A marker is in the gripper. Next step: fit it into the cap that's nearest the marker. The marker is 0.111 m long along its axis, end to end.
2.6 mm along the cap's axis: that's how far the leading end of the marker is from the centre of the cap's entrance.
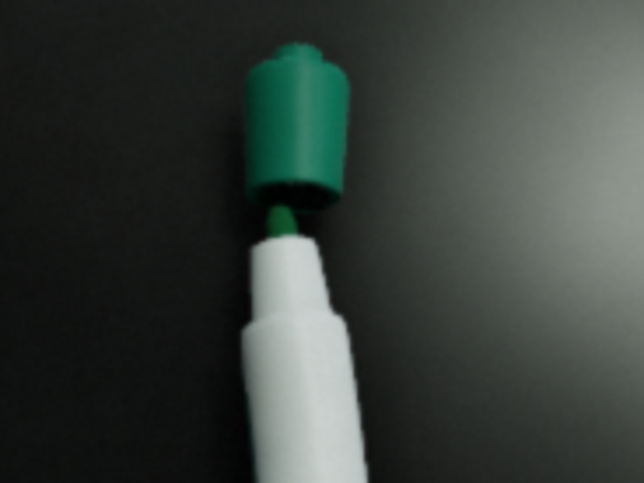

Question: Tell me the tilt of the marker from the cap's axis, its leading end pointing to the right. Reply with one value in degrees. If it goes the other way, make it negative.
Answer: -9
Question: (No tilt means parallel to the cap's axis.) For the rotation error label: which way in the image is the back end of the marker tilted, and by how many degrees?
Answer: Right, 9°
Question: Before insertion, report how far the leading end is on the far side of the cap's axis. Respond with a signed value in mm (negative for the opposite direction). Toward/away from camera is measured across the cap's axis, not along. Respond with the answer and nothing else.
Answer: -1.4
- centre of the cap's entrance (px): [293, 198]
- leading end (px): [278, 208]
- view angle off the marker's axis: 69°
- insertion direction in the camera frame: [0.06, -0.97, 0.25]
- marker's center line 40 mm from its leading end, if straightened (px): [265, 443]
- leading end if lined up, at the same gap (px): [292, 212]
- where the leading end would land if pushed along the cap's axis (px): [279, 194]
